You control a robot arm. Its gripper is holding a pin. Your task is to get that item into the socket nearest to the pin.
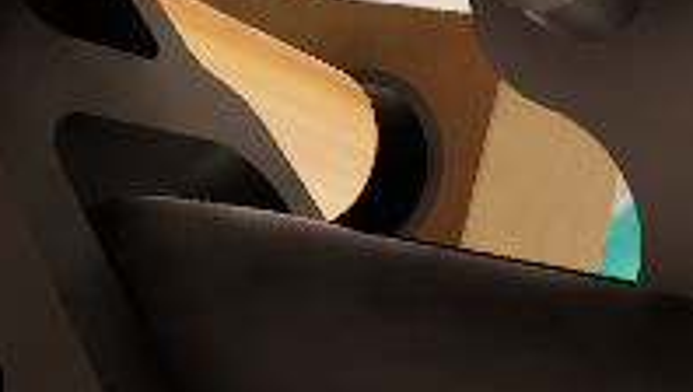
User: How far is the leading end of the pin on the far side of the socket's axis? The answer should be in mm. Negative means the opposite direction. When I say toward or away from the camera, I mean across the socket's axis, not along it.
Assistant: 0.1
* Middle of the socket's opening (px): (351,165)
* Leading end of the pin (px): (312,147)
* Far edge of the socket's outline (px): (288,139)
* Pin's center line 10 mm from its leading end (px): (274,131)
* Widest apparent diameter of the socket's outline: 172 px
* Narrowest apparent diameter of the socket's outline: 142 px
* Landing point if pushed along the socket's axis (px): (351,163)
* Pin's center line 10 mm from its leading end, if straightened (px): (276,132)
